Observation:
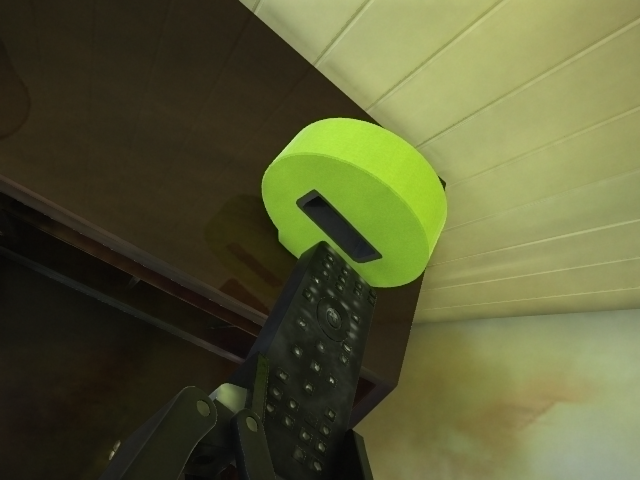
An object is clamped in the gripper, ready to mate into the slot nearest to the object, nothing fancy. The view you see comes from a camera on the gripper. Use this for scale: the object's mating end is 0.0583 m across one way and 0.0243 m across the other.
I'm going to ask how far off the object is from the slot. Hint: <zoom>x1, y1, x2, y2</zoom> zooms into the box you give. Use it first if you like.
<zoom>120, 100, 500, 480</zoom>
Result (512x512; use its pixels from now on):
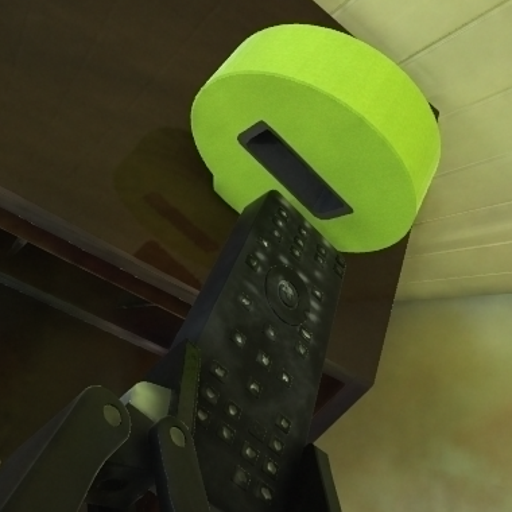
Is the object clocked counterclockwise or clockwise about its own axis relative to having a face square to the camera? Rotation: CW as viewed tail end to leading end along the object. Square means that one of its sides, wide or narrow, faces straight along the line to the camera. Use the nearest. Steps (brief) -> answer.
Across its leading end, its midline runs from (260, 196) to (330, 265)
Square to the camera, that would run from (248, 214) to (345, 250)
So it's rolled about 31° clockwise
Answer: clockwise
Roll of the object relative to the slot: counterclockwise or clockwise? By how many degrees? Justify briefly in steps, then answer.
Across its leading end, its midline runs from (260, 196) to (330, 265)
Matched to the slot, that would run from (260, 196) to (330, 265)
So it's rolled about 0°
Answer: 0°
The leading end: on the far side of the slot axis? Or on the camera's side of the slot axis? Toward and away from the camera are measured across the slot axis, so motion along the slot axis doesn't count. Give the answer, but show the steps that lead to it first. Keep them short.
Leading end at (296, 232), slot at (294, 174)
Gap along the axis ≈ 25.9 mm
Pushed straight in, it lands at (317, 196)
Its miss has a component of 6.1 px away from the camera
Scale that way ≈ 1.01 px/mm
Offset = 6.1 / 1.01 = 6.0 mm
Answer: far side
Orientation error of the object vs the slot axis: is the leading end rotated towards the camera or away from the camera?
away
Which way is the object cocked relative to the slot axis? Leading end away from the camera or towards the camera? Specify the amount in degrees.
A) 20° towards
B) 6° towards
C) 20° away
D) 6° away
C
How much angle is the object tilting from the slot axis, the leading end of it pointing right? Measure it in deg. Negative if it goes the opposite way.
-6
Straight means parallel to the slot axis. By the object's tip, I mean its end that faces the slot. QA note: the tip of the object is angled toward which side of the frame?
Left
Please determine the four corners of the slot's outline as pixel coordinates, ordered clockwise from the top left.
(242, 143), (268, 128), (346, 206), (316, 215)
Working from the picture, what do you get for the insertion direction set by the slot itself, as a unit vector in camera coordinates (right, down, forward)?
[0.48, -0.71, 0.51]
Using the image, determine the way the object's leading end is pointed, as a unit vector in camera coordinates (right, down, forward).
[0.28, -0.57, 0.78]
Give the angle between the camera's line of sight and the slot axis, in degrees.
56°
